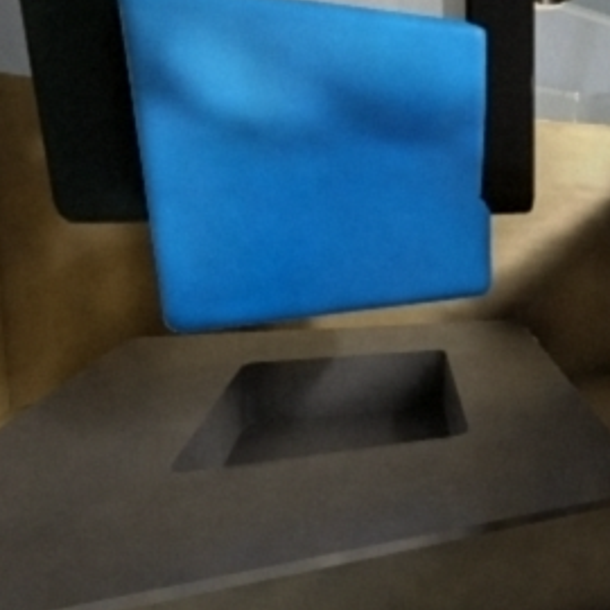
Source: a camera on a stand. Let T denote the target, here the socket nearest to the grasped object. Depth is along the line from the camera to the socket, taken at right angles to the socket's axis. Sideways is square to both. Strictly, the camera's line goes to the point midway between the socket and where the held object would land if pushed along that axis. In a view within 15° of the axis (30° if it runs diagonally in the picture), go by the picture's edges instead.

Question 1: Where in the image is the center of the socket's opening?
(344,394)

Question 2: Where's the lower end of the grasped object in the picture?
(346,279)

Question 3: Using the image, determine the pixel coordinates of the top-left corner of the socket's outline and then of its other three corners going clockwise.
(243,362), (445,349), (470,434), (164,475)

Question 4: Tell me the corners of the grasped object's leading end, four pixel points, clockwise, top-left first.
(224,263), (443,247), (495,298), (161,340)

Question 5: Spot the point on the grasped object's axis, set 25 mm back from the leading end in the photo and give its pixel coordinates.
(332,68)

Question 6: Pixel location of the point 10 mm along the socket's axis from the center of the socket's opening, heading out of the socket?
(344,324)

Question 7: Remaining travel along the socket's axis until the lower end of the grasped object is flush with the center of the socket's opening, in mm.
17.6 mm

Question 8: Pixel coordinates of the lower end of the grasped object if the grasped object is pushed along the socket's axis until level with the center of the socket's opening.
(345,412)

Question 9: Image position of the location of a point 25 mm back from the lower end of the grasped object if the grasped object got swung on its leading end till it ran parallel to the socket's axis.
(348,71)

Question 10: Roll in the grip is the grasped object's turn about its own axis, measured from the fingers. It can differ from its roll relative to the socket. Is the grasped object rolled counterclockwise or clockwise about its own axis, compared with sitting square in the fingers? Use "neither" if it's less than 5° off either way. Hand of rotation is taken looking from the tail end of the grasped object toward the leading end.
Counterclockwise

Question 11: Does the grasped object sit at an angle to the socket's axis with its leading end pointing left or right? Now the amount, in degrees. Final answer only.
Right, 3.7°

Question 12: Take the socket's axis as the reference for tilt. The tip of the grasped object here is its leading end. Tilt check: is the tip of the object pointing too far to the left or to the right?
right

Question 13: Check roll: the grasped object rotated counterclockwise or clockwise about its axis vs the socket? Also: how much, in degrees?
Counterclockwise, 5.7°

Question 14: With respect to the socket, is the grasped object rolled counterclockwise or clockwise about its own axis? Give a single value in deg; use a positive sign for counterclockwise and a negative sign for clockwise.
+5.7

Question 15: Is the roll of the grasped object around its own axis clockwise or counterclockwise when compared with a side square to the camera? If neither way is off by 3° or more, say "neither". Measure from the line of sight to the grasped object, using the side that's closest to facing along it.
neither

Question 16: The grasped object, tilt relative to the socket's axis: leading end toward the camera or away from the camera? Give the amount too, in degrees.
Away, 2.3°

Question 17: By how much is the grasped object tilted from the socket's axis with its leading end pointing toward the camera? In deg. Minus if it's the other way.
-2.3

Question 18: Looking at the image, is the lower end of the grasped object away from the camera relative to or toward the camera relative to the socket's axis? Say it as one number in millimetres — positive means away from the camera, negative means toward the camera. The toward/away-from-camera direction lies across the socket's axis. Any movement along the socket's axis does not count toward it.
-5.3
